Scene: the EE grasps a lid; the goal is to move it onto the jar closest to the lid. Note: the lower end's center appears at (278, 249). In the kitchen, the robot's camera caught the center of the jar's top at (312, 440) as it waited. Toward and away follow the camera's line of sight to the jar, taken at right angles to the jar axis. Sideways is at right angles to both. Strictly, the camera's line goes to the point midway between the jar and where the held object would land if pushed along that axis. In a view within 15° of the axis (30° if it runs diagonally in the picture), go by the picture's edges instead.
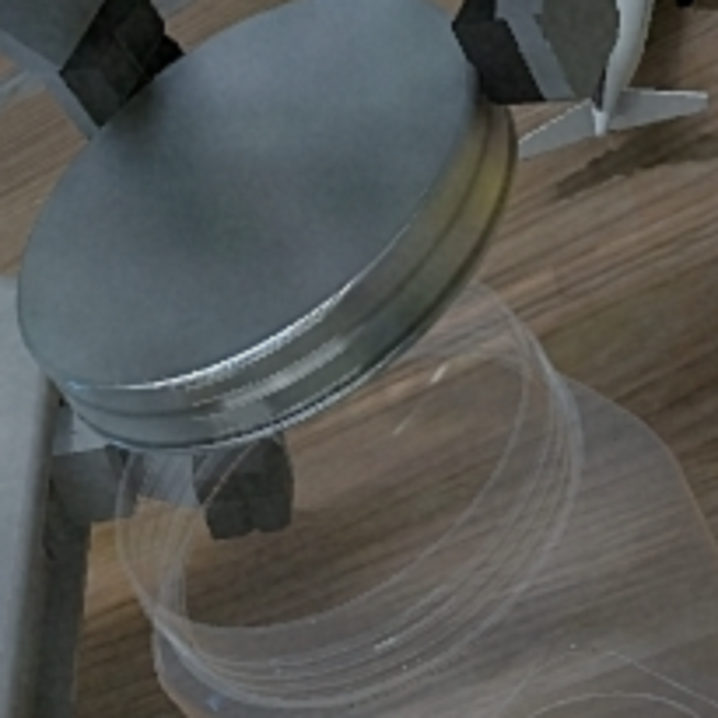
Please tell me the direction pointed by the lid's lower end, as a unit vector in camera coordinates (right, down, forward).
[0.48, 0.48, 0.73]
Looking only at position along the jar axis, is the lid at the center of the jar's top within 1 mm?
no
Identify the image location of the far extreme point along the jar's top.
(237, 324)
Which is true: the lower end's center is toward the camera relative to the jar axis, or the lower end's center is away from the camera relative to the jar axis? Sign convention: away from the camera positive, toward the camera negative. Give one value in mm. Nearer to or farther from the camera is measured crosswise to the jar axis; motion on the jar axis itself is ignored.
+19
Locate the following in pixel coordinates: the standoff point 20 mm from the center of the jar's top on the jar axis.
(254, 357)
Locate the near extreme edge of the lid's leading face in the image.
(372, 383)
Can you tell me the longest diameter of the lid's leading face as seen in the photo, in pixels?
532 px
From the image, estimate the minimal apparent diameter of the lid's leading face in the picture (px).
298 px
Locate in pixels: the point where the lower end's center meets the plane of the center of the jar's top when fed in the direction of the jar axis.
(334, 336)
